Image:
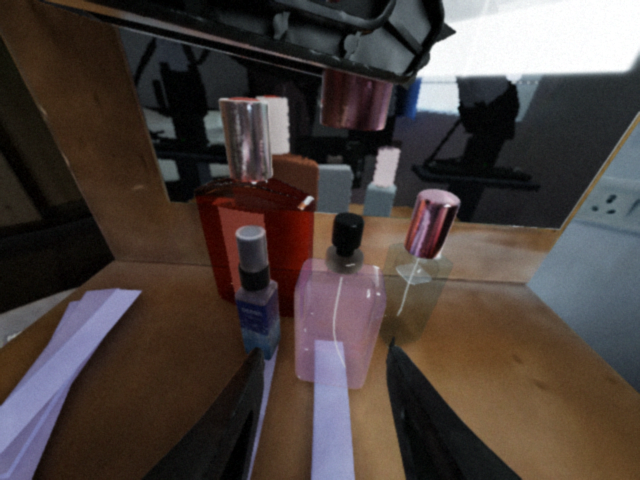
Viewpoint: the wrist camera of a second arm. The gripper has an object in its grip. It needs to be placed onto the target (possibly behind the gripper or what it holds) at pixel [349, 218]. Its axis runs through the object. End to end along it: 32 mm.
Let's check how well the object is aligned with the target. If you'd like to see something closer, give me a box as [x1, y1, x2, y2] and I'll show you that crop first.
[250, 70, 470, 290]
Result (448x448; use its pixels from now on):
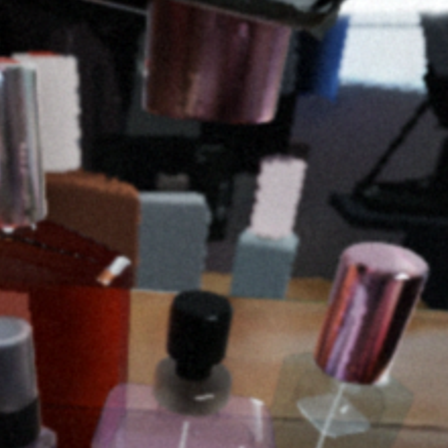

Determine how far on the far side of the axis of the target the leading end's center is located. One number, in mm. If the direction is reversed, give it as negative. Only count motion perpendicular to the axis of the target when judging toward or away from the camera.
-0.9
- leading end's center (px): [207, 112]
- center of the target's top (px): [201, 302]
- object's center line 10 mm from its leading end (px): [217, 29]
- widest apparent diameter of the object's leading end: 132 px
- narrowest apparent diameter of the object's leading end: 18 px
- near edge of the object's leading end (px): [205, 122]
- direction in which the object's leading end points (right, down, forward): [-0.06, 0.83, 0.55]
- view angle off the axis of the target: 64°
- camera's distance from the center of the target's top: 8.8 cm
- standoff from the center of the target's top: 30.9 mm
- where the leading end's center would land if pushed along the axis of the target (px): [185, 302]
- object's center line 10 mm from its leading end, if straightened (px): [217, 29]
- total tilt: 1°
